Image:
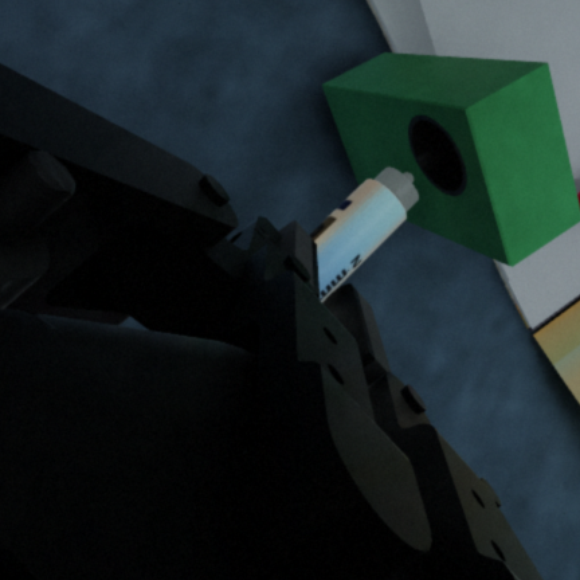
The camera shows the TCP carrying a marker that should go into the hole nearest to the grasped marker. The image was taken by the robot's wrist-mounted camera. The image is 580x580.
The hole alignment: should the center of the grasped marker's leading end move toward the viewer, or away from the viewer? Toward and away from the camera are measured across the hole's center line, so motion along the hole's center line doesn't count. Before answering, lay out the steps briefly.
Leading end at (411, 174), hole at (436, 156)
Gap along the axis ≈ 4.1 mm
Pushed straight in, it lands at (425, 166)
Its miss has a component of 15.1 px away from the viewer
Scale that way ≈ 1.98 px/mm
Offset = 15.1 / 1.98 = 7.6 mm
So: toward
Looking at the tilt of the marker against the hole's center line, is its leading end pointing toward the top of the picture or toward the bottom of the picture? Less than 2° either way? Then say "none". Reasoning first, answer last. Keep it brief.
Leading end at (411, 174)
30 mm back along its center line: (323, 260)
If it were straight, that would be at (306, 235)
The difference has a component of 30.5 px toward the bottom of the picture
At about 4.43 px/mm, that's 30.5 / 4.43 = 6.9 mm
Its rear end leans asin(6.9 / 30) = 13° that way, so its leading end points toward the top of the picture
So: up
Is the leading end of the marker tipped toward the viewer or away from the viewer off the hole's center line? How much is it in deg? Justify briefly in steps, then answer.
If it were straight, the marker would be seen about 65° from end-on
It's seen about 68° from end-on
Its rear end leans 68 - 65 = 3° away from the viewer, so its leading end points toward the viewer
So: toward, 3°
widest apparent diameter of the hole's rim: 79 px
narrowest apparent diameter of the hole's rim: 37 px
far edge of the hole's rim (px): (421, 165)
